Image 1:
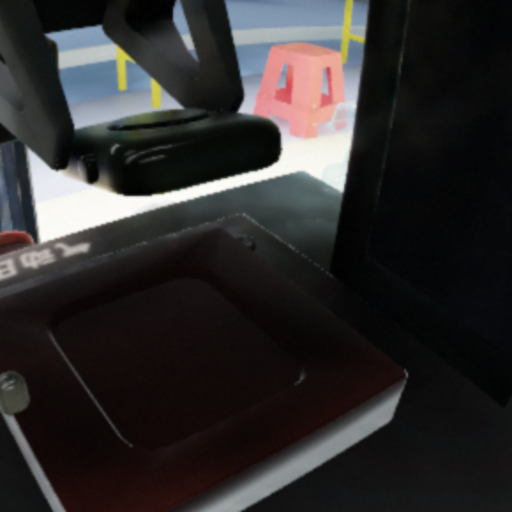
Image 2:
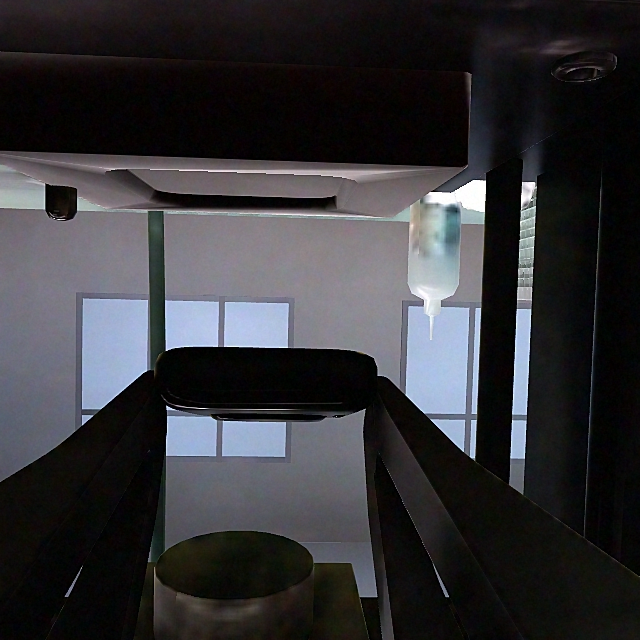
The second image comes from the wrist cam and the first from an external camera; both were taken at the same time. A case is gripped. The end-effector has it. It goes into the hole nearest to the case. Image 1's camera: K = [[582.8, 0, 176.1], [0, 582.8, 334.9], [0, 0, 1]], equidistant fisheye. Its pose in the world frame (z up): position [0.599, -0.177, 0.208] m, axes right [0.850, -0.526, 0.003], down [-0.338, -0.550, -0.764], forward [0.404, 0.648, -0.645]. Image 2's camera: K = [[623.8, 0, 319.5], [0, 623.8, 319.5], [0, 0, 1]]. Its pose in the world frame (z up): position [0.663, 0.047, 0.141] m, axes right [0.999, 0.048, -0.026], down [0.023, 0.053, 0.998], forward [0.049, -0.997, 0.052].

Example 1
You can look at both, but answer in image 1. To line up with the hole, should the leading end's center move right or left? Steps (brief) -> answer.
Leading end at (165, 167), hole at (172, 340)
Gap along the axis ≈ 34.9 mm
Pushed straight in, it lands at (166, 295)
Its miss has a component of 6.1 px left
Scale that way ≈ 4.18 px/mm
Offset = 6.1 / 4.18 = 1.5 mm
Answer: Right

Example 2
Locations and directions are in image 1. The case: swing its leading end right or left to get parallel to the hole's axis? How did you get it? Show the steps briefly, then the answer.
Leading end at (165, 167)
10 mm back along its center line: (159, 122)
If it were straight, that would be at (165, 124)
The difference has a component of 5.6 px left
At about 4.73 px/mm, that's 5.6 / 4.73 = 1.2 mm
Its tail end leans asin(1.2 / 10) = 7° that way, so its leading end points right
Answer: Left

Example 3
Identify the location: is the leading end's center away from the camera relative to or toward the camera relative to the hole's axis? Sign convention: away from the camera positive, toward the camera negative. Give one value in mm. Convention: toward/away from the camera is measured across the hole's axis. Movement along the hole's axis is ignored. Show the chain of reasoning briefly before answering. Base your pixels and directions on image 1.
Image 1: leading end at (165, 167), hole at (172, 340)
Image 2: leading end at (269, 361), hole at (240, 193)
Let g be the gap along the axis, d the offset away from image 1's camera, and s the offset to the right in image 1
s ≈ -1.4 mm
In image 1 it looks 37.7 mm out along the axis: 0.76 g + 0.65 d = 37.7
In image 2 it looks 32.2 mm out along the axis: 0.99 g - 0.13 d + 0.06 s = 32.2
Solving: g = 34.9 mm, d = 17.2 mm
Answer: 17.2

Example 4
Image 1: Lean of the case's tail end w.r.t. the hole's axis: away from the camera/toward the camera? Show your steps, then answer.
If it were straight, the case would be seen about 66° from end-on
It's seen about 78° from end-on
Its tail end leans 78 - 66 = 12° away from the camera, so its leading end points toward the camera
Answer: Away

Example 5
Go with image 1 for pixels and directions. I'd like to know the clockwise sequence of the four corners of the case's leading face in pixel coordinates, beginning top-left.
(50, 175), (186, 142), (299, 163), (133, 205)

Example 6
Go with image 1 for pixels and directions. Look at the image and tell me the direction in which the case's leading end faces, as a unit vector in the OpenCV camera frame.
[0.12, 0.87, 0.48]

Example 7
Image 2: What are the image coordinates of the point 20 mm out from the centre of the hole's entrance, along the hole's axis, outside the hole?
(238, 285)

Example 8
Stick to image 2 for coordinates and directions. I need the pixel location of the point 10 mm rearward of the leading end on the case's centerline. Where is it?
(268, 413)

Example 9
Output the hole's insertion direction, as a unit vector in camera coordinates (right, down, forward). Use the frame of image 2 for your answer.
[0.03, -1.00, -0.05]

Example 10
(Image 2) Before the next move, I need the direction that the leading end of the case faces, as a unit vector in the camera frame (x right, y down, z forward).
[0.01, -0.98, 0.18]

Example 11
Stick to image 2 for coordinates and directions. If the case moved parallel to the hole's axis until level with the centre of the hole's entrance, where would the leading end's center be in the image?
(273, 183)

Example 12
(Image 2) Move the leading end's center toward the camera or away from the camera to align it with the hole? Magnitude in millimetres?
16.0 mm away

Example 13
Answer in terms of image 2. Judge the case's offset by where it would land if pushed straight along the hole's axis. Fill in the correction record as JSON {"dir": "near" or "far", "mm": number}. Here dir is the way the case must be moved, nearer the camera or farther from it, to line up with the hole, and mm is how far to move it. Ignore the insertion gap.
{"dir": "far", "mm": 16.0}

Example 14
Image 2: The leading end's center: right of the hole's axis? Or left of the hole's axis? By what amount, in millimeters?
6.8 mm right

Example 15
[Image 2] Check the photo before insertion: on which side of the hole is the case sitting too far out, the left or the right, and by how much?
The right, 6.8 mm

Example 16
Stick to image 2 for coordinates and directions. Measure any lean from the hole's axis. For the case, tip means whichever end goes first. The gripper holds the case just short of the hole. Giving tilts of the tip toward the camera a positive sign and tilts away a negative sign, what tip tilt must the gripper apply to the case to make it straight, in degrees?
+13°

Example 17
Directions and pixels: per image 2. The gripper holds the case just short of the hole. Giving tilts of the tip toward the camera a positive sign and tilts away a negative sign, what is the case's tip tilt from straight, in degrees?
-13°
